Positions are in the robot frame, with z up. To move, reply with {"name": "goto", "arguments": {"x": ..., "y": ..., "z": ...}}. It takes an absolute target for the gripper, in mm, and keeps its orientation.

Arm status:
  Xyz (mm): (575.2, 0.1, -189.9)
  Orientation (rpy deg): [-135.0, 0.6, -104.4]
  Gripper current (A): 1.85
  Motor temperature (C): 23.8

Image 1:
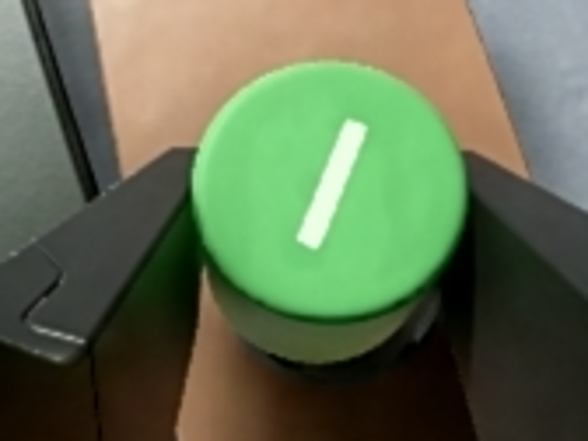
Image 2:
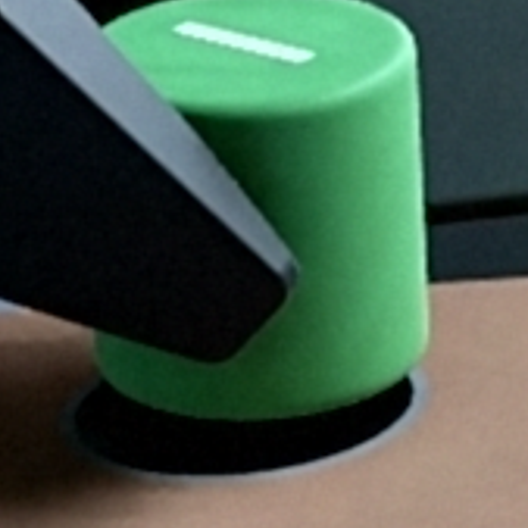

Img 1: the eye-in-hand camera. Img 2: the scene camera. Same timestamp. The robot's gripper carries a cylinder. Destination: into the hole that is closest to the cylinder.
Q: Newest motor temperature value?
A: 23.8 C
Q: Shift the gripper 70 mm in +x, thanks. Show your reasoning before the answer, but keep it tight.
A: Now at (575.2, 0.1, -189.9)
Move by (70.0, 0.0, 0.0)
x: 575.2 + 70.0 = 645.2
y: 0.1 + 0.0 = 0.1
z: -189.9 + 0.0 = -189.9
So: {"name": "goto", "arguments": {"x": 645.2, "y": 0.1, "z": -189.9}}
